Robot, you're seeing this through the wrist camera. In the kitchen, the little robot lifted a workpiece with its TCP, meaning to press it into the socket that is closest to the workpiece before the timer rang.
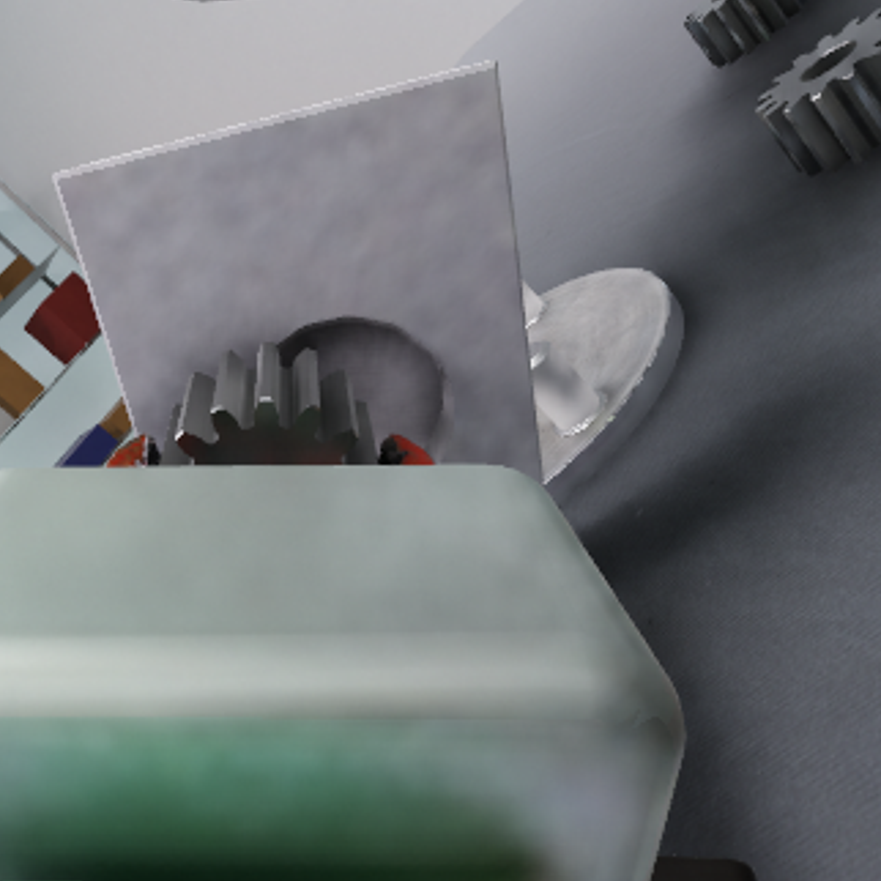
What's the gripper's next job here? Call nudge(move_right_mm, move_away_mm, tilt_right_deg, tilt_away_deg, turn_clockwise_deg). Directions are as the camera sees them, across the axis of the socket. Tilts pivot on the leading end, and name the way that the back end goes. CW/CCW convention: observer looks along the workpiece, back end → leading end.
nudge(16.4, -1.0, -1, -8, 0)
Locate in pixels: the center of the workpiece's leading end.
(270, 434)
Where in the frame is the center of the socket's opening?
(347, 421)
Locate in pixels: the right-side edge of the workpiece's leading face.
(371, 431)
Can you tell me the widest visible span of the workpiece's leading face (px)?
199 px
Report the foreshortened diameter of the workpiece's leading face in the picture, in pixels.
174 px
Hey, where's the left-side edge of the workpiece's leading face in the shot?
(171, 437)
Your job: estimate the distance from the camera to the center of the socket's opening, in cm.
17.8 cm
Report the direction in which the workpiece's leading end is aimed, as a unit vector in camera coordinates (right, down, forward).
[0.02, -0.53, 0.85]
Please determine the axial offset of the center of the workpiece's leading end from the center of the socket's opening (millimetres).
4.3 mm
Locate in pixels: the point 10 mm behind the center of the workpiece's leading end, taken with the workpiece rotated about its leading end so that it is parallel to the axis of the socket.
(268, 452)
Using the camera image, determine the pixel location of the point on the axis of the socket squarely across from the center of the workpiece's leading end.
(348, 428)
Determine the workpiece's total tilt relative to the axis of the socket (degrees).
8.1°
